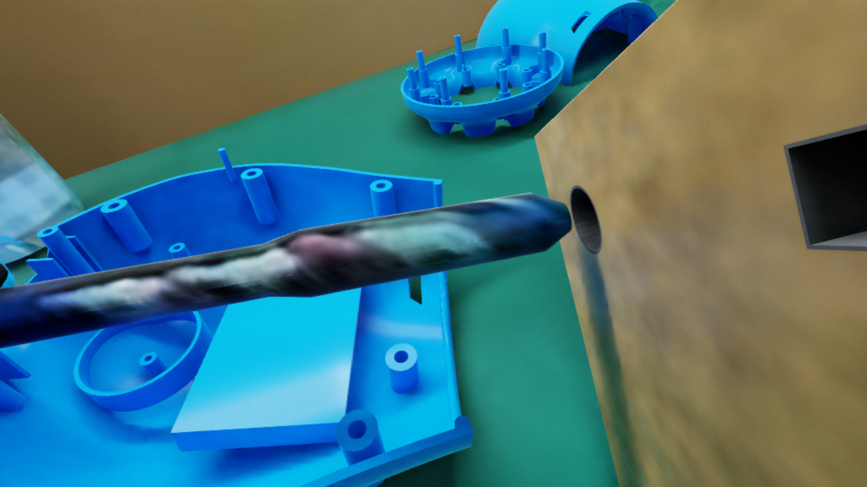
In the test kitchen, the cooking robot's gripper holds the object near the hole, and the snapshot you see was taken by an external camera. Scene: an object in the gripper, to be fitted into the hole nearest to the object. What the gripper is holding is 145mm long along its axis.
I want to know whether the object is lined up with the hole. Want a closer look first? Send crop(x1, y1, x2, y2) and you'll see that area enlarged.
crop(360, 60, 690, 390)
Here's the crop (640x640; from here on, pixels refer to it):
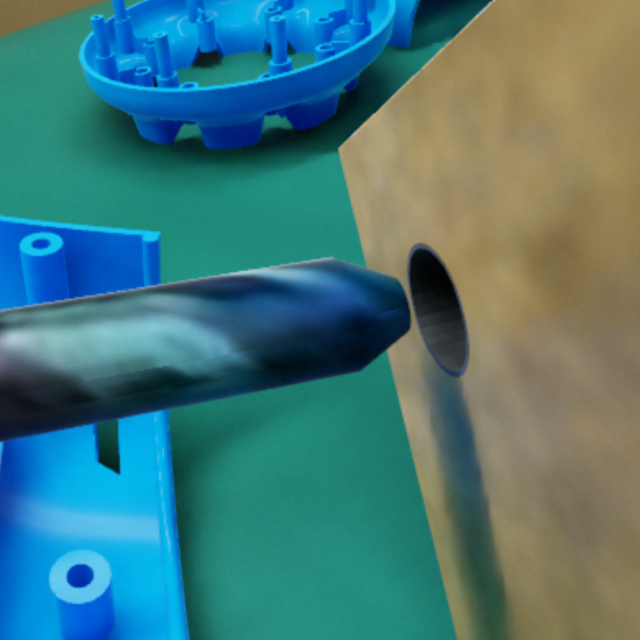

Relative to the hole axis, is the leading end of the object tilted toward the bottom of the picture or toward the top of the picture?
Down

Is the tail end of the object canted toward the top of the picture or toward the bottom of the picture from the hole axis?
Up

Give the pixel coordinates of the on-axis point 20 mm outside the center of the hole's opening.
[242, 357]

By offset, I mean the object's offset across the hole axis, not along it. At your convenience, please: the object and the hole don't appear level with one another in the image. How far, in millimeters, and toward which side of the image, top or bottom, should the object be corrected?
Toward the bottom, 1.4 mm

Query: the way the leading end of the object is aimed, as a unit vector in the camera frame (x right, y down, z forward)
[0.98, -0.18, 0.07]

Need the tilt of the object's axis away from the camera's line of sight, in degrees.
67

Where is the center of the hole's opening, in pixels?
[436, 309]

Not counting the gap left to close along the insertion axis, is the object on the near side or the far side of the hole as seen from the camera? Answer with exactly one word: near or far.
far

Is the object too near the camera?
No

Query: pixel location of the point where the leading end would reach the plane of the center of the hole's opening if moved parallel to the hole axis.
[430, 296]

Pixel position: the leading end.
[399, 304]

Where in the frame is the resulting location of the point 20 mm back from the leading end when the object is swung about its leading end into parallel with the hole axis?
[208, 352]

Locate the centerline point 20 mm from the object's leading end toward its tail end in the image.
[207, 339]

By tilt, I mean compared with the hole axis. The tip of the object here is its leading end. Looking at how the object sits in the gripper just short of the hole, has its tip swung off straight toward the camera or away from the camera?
Its tip has swung 4° away from the camera.

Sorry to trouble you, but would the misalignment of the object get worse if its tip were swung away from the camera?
Yes
